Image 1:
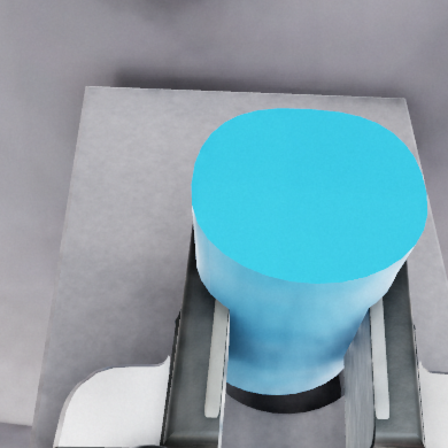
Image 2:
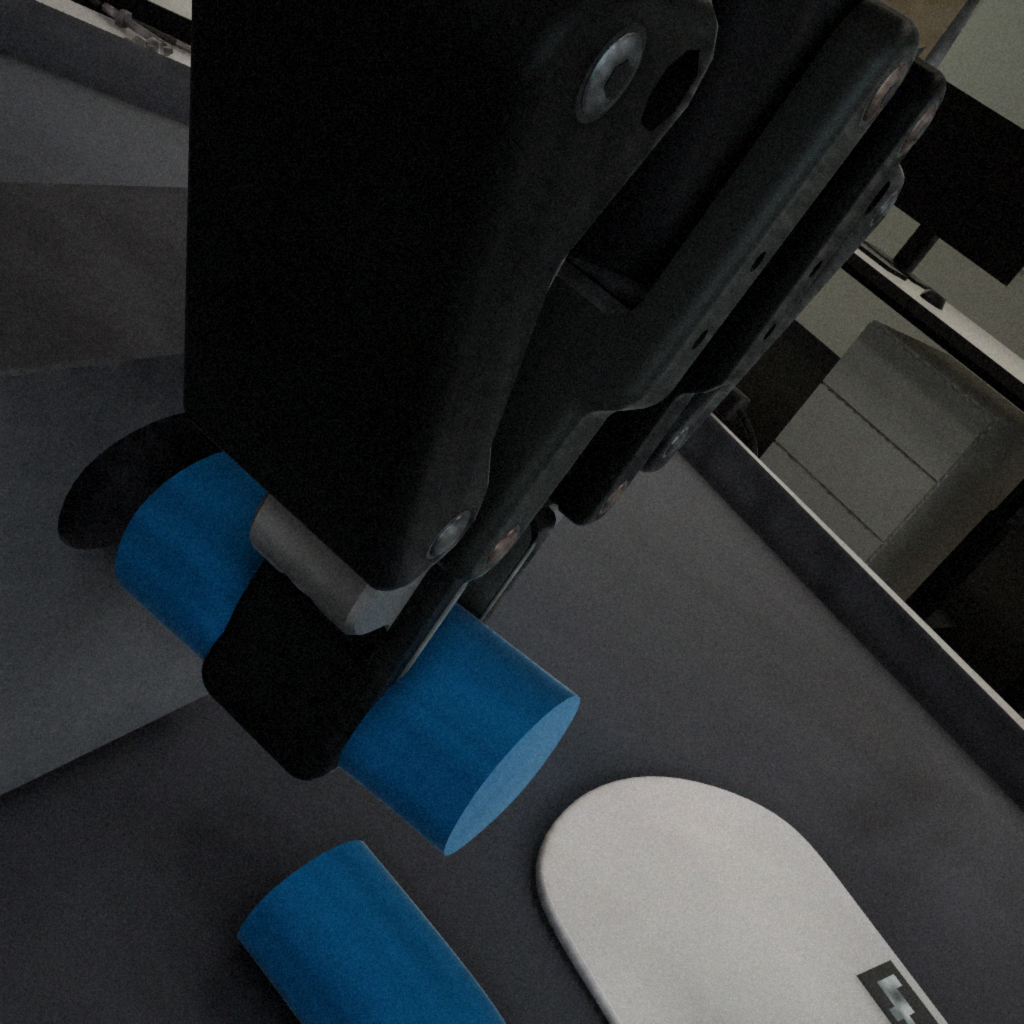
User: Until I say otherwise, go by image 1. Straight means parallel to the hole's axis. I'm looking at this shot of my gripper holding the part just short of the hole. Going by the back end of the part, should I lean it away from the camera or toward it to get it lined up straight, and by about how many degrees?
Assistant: Away from the camera, 6°
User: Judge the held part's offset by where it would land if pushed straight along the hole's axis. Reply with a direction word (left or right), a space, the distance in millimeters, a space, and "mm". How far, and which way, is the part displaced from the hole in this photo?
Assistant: left 3.0 mm
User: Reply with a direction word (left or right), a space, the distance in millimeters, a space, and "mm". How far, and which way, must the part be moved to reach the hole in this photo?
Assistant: right 3.0 mm
